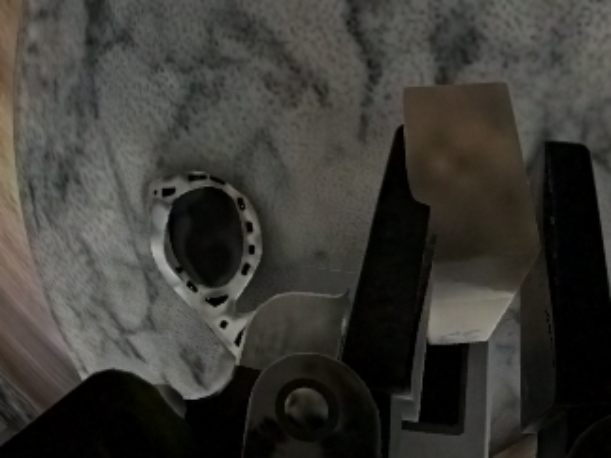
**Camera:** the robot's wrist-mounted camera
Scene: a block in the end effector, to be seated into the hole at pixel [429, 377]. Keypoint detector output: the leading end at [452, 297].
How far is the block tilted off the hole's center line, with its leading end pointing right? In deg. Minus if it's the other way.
0

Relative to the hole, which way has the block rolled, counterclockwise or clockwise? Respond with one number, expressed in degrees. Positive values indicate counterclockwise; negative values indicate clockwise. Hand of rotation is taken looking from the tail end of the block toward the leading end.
10

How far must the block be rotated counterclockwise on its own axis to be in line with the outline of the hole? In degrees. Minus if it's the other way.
-10

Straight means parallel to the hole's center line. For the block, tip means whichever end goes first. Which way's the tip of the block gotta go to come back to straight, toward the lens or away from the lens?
Toward

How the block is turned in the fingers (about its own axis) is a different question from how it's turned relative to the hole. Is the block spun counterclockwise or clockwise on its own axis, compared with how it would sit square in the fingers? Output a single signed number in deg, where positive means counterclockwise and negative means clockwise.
12

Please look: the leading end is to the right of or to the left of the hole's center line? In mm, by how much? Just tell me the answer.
Right, 11.5 mm

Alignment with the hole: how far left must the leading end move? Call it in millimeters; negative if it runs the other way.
11.5

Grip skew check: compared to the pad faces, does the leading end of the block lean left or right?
Right

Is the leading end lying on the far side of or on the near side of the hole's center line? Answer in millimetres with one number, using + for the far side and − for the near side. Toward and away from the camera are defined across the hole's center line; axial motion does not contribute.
15.6

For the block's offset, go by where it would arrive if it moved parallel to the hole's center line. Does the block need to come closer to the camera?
Yes.
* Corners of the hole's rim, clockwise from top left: [404, 330], [463, 335], [457, 425], [392, 419]
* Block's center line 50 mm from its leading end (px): [450, 237]
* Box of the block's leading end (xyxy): [419, 249, 488, 346]
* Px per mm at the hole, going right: 3.8
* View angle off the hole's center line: 16 deg
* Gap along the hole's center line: 14.7 mm
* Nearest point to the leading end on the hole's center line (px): [422, 361]
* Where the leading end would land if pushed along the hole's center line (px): [456, 318]
